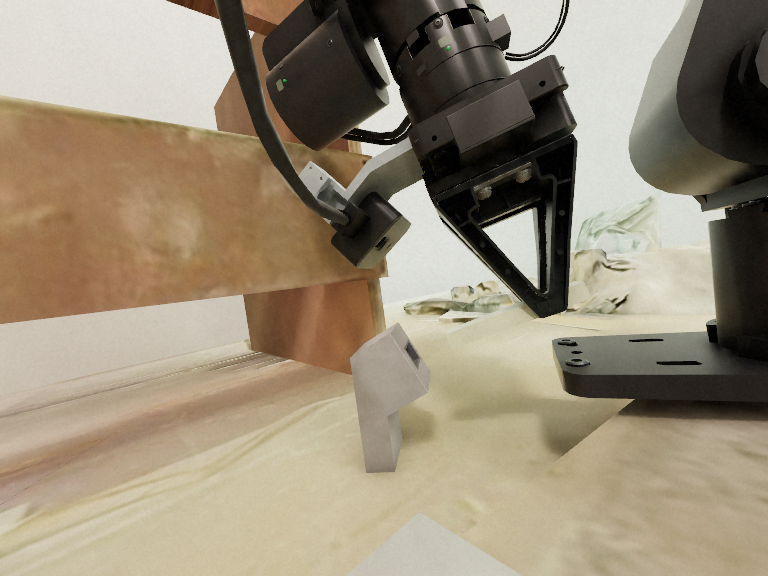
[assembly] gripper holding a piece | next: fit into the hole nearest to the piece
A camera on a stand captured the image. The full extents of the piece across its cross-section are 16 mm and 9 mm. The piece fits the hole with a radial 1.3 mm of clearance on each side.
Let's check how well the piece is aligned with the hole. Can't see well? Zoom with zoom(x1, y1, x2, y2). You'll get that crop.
zoom(340, 210, 540, 410)
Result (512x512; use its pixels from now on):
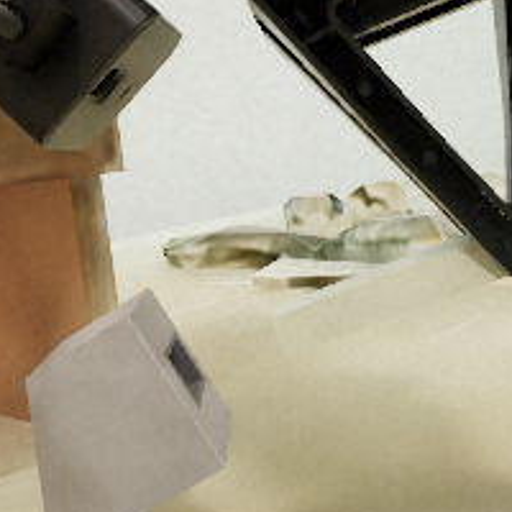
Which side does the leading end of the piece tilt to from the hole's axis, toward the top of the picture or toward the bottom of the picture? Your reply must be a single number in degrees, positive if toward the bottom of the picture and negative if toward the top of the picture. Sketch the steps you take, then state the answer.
Leading end at (279, 331)
30 mm back along its center line: (408, 283)
If it were straight, that would be at (395, 261)
The difference has a component of 24.9 px toward the bottom of the picture
At about 4.71 px/mm, that's 24.9 / 4.71 = 5.3 mm
Its rear end leans asin(5.3 / 30) = 10° that way, so its leading end points toward the top of the picture
Final answer: -10
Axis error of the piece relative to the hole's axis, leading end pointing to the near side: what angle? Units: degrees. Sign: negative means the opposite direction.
-1
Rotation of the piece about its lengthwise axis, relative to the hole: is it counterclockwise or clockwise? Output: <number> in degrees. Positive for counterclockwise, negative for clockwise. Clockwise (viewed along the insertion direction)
-4
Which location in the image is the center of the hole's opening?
(186, 367)
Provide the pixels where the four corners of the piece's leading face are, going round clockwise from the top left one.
(274, 307), (289, 342), (285, 357), (268, 319)
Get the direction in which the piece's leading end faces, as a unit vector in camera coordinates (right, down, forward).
[-0.89, 0.39, 0.25]
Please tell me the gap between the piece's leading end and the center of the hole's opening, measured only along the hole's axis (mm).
23.2
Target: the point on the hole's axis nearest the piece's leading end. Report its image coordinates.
(270, 316)
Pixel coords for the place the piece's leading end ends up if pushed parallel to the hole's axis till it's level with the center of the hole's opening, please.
(194, 382)
